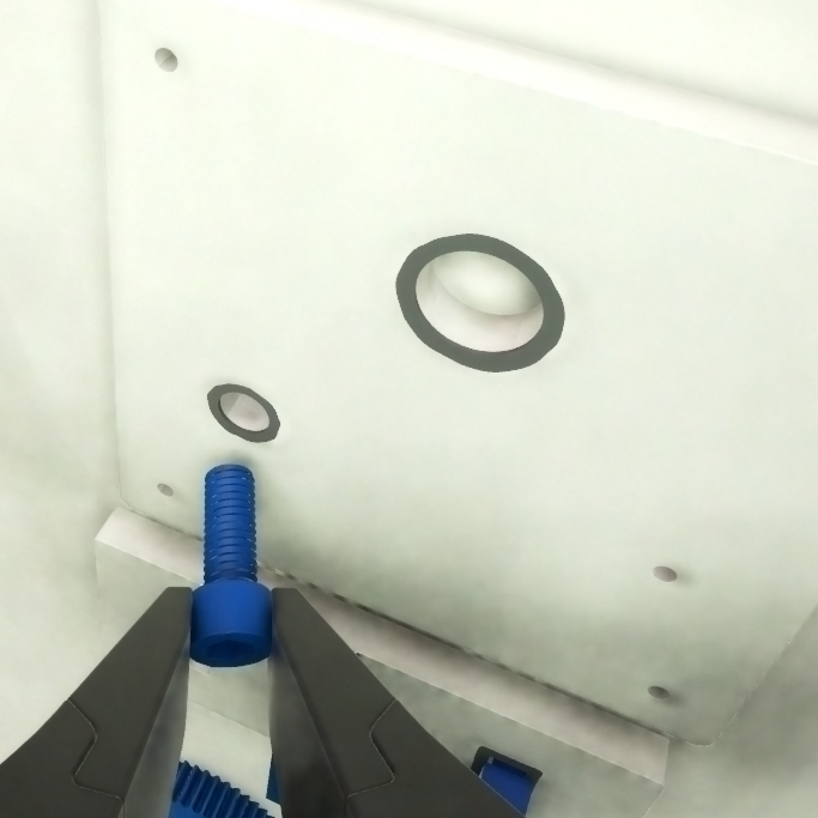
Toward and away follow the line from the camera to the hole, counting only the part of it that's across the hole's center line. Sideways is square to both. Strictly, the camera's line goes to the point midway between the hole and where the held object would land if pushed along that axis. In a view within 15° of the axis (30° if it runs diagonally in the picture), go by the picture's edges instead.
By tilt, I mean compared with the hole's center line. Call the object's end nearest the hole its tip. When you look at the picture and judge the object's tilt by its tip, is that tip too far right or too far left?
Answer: The tip is too far left.
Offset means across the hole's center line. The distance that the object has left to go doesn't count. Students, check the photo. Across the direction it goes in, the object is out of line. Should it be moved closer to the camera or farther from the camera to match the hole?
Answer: Closer
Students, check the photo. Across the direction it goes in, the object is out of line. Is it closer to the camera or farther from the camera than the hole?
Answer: Farther
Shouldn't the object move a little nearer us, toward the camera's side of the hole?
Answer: Yes
